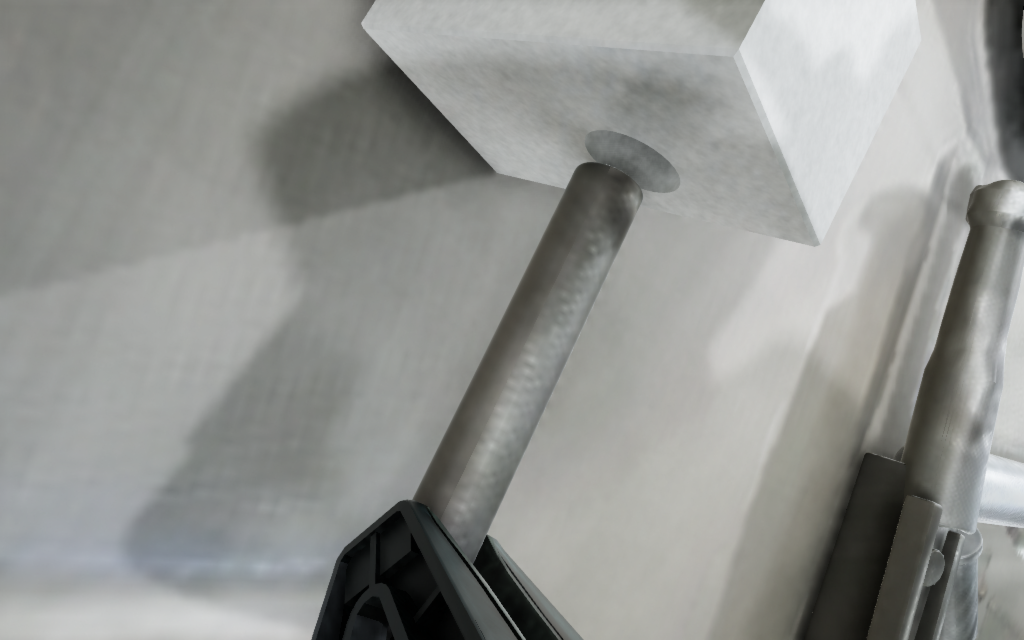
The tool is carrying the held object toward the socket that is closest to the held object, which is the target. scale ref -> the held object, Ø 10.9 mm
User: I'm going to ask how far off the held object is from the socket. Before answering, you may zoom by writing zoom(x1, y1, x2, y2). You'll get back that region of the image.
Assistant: zoom(440, 80, 810, 450)
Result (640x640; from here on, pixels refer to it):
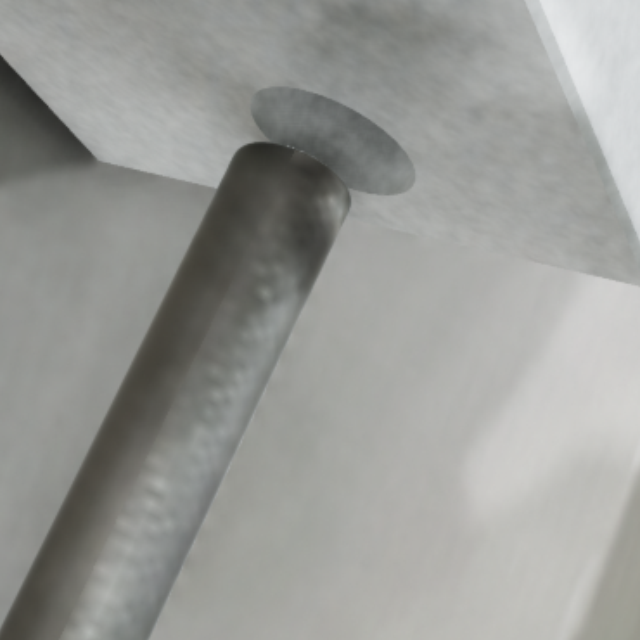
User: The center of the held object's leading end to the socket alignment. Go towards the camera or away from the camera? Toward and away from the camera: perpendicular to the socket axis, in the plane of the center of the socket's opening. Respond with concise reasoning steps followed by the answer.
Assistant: Leading end at (295, 174), socket at (331, 143)
Gap along the axis ≈ 3.1 mm
Pushed straight in, it lands at (311, 144)
Its miss has a component of 10.7 px away from the camera
Scale that way ≈ 4.73 px/mm
Offset = 10.7 / 4.73 = 2.3 mm
So: towards
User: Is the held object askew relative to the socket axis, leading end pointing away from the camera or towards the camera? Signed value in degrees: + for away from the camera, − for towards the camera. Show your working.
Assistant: If it were straight, the held object would be seen about 69° from end-on
It's seen about 65° from end-on
Its rear end leans 69 - 65 = 4° towards the camera, so its leading end points away from the camera
So: 4
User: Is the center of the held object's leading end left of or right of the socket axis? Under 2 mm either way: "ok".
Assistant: ok
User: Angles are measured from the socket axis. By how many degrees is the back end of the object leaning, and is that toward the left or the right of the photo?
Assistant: 3°, toward the right.
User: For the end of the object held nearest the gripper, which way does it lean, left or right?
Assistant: right
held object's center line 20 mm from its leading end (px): (196, 379)
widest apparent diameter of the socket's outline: 184 px
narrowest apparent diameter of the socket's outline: 74 px
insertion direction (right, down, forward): [0.48, -0.86, 0.16]
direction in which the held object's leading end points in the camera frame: [0.43, -0.88, 0.22]
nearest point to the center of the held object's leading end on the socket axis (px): (314, 173)
